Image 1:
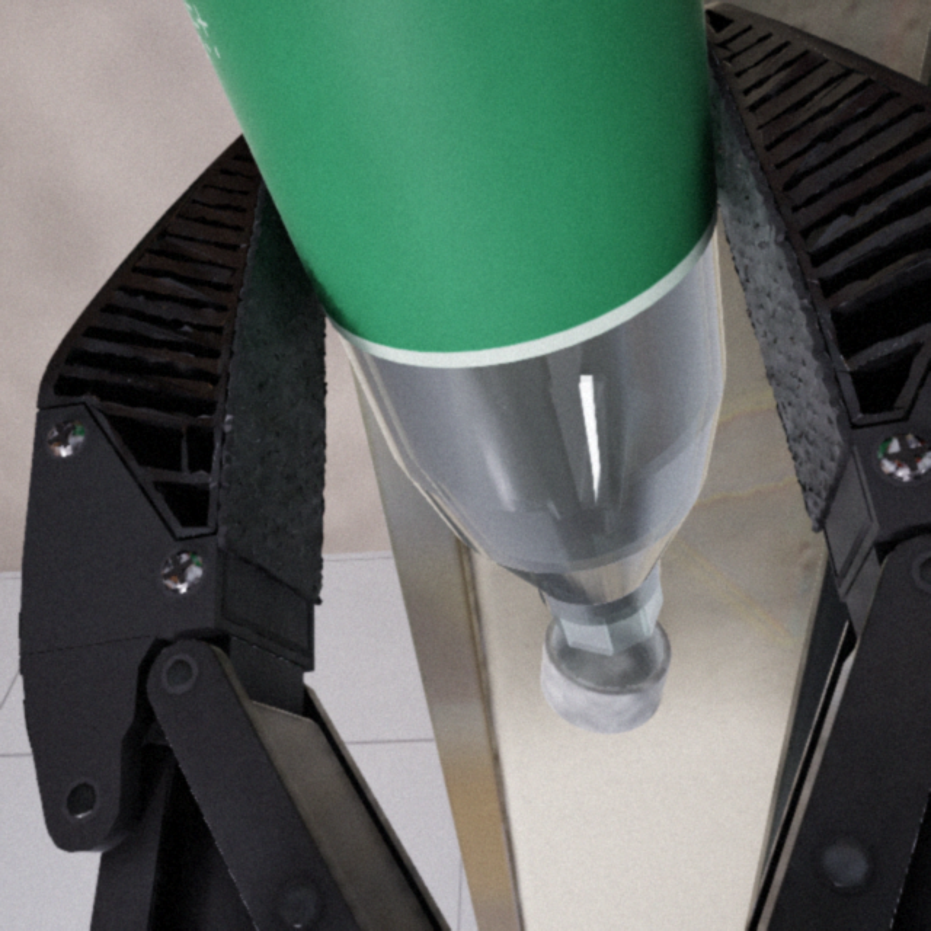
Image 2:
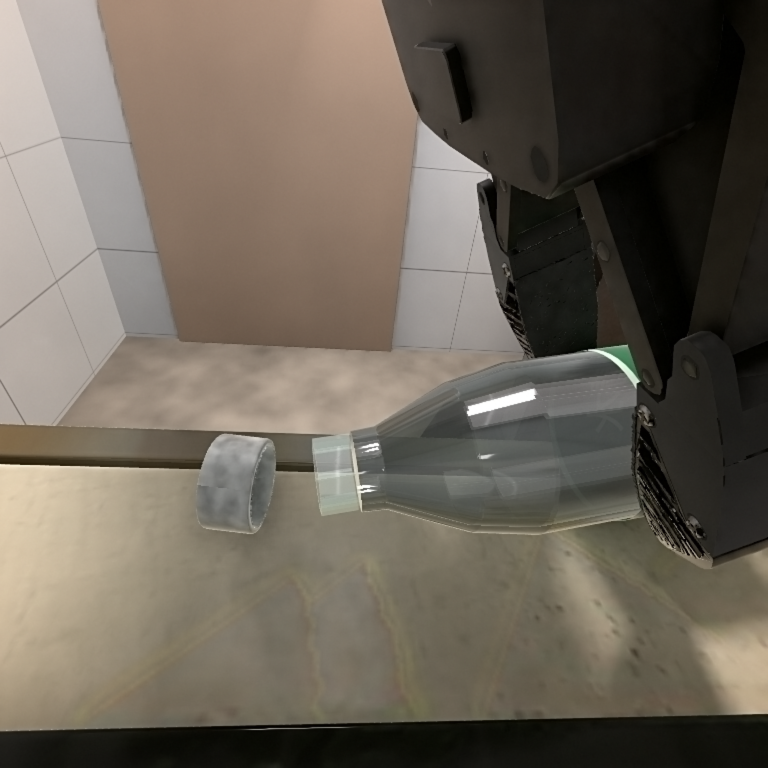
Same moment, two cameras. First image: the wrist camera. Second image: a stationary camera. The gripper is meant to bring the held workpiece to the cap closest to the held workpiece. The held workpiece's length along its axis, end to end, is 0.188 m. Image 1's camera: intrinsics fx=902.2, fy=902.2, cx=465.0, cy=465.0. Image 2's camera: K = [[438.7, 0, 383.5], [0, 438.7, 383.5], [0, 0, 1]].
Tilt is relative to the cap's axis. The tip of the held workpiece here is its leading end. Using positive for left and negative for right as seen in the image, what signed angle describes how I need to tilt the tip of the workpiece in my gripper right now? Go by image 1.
13°
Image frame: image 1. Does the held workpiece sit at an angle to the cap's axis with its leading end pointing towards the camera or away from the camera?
away
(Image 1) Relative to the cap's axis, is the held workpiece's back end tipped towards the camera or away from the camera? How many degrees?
9° towards
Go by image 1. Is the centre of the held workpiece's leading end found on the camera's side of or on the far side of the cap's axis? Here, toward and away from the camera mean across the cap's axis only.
camera's side
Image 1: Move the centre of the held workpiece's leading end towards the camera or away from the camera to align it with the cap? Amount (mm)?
4.4 mm away
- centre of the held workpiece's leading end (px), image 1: [606, 607]
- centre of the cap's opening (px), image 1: [607, 642]
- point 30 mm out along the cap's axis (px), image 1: [623, 549]
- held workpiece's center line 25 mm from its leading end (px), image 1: [587, 534]
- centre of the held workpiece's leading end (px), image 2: [316, 477]
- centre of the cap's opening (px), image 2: [263, 485]
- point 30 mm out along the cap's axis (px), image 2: [359, 496]
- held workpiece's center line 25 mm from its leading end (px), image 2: [395, 464]
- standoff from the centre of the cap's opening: 16.4 mm
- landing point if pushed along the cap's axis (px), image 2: [264, 471]
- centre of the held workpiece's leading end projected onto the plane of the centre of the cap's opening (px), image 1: [598, 656]
